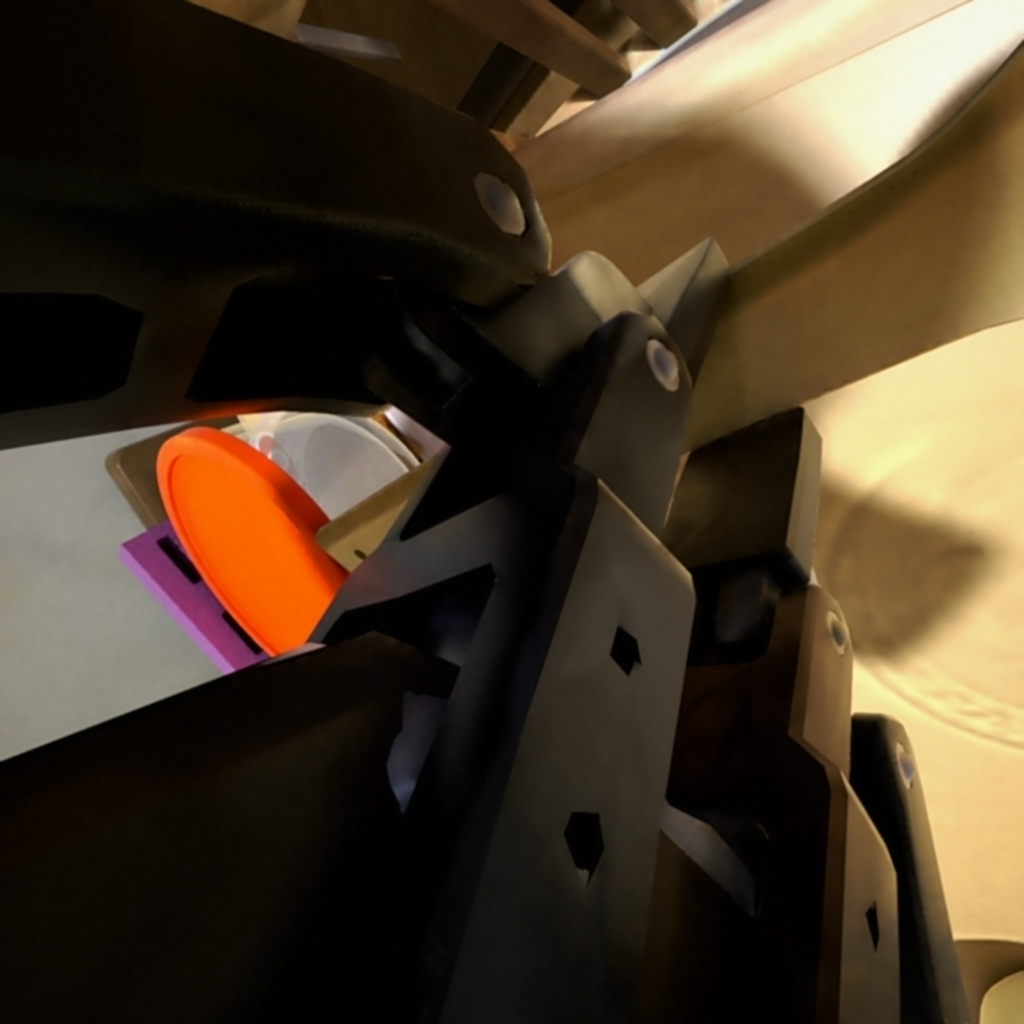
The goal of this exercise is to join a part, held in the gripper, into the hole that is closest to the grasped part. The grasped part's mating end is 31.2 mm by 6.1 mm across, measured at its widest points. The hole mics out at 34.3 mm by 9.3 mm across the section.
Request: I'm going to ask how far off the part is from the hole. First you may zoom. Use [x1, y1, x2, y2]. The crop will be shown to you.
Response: [170, 540, 400, 770]
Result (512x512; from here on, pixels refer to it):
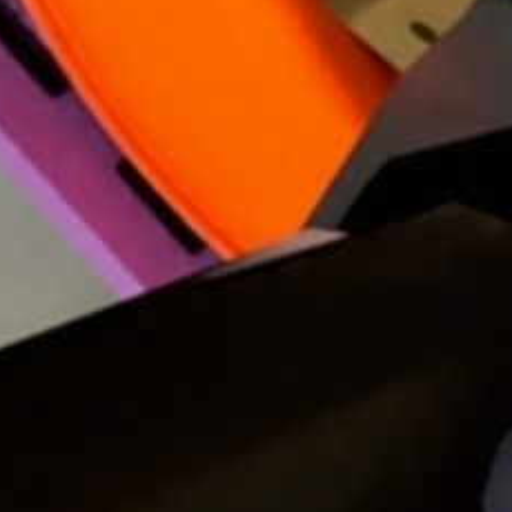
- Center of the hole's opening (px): [166, 202]
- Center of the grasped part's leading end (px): [391, 43]
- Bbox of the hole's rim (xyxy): [110, 145, 220, 259]
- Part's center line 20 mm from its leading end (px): [439, 19]
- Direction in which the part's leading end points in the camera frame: [-0.63, 0.27, 0.73]
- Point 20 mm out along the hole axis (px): [184, 189]
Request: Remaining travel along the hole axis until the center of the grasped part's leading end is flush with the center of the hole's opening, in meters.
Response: Can't tell exactly from nearly end-on: probably 0.1590 to 0.1970 m. A side view would settle it.
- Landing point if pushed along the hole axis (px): [167, 203]
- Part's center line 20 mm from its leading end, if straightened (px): [437, 10]
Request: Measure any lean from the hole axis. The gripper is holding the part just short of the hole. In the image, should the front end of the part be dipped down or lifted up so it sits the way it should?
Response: down
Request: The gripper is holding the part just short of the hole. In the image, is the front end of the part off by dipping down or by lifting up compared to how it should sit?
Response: up
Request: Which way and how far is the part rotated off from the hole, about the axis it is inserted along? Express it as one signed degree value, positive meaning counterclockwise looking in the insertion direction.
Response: +12°
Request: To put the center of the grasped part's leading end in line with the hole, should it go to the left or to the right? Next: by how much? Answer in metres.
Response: Left, 0.0002 m
